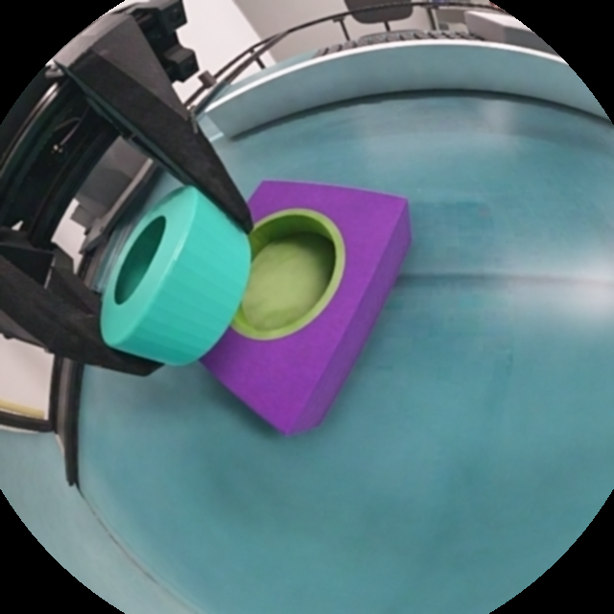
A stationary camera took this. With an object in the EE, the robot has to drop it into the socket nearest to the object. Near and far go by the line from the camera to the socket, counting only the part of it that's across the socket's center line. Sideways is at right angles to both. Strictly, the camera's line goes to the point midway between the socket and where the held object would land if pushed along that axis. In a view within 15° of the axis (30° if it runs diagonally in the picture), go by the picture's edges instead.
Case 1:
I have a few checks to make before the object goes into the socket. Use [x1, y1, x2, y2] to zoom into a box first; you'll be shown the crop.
[60, 160, 390, 490]
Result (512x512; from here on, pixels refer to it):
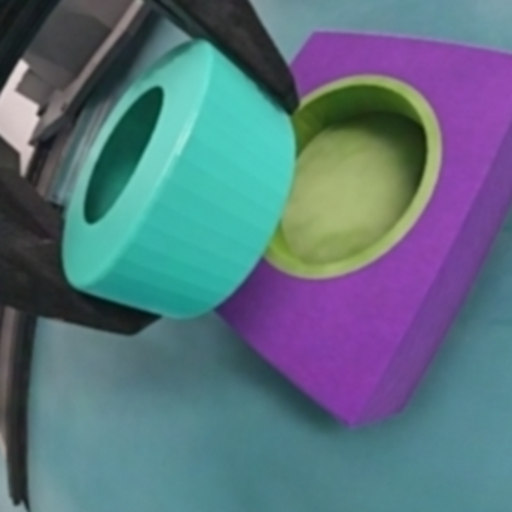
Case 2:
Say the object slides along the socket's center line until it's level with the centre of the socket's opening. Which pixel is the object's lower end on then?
(275, 236)
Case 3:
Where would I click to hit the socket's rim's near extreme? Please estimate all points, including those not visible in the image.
(408, 208)
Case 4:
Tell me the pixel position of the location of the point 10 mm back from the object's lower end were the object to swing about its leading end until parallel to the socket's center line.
(162, 178)
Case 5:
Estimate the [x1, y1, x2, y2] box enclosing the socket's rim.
[253, 84, 427, 264]
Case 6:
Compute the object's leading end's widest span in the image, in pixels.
236
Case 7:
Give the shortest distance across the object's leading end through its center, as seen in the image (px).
124
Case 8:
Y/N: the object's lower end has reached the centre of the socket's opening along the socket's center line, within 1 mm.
no
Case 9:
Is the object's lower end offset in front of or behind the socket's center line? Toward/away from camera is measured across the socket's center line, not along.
behind
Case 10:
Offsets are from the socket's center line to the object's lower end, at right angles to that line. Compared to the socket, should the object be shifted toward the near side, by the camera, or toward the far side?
Toward the near side, 1.9 mm.
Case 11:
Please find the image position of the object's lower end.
(205, 200)
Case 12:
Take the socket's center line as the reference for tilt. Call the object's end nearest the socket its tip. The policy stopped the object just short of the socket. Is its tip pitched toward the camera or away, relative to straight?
Its tip is pitched toward the camera.
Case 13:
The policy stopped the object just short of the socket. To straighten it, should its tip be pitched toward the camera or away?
Its tip should be pitched away from the camera.
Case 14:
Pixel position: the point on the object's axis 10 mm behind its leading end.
(161, 176)
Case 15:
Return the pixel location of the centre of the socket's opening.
(330, 165)
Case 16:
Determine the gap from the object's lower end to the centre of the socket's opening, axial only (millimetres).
21.0
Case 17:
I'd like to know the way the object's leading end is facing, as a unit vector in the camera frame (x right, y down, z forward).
[0.45, 0.35, 0.82]
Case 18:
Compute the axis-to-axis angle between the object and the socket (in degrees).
4
